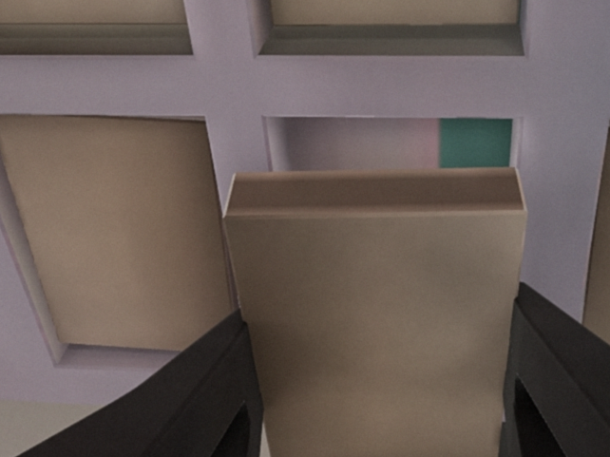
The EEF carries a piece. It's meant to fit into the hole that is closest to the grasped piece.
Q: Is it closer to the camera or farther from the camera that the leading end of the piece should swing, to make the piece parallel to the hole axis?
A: Farther

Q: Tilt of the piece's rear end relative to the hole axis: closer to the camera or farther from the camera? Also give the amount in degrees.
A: 4 degrees farther
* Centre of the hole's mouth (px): (395, 263)
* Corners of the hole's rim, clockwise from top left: (263, 116), (521, 117), (501, 381), (298, 375)
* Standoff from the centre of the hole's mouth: 19 mm
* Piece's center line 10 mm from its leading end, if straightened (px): (374, 354)
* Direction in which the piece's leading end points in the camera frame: [0.00, -0.66, 0.75]

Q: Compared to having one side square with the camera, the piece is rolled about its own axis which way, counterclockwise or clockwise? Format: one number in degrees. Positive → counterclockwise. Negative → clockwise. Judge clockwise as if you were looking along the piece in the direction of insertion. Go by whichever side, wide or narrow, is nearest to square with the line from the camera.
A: 2
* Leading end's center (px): (380, 309)

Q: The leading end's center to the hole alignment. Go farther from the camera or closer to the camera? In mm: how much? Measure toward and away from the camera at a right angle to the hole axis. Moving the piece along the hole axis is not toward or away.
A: 5 mm farther

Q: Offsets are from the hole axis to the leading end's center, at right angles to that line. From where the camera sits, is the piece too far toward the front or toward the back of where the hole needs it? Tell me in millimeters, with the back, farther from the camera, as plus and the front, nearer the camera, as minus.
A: -5 mm

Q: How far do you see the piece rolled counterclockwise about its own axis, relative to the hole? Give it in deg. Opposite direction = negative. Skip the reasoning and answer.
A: -1
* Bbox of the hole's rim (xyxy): [263, 116, 521, 381]
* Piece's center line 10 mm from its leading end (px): (380, 358)
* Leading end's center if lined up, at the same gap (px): (387, 336)
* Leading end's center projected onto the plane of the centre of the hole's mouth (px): (389, 238)

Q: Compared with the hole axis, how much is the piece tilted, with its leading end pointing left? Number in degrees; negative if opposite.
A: 5
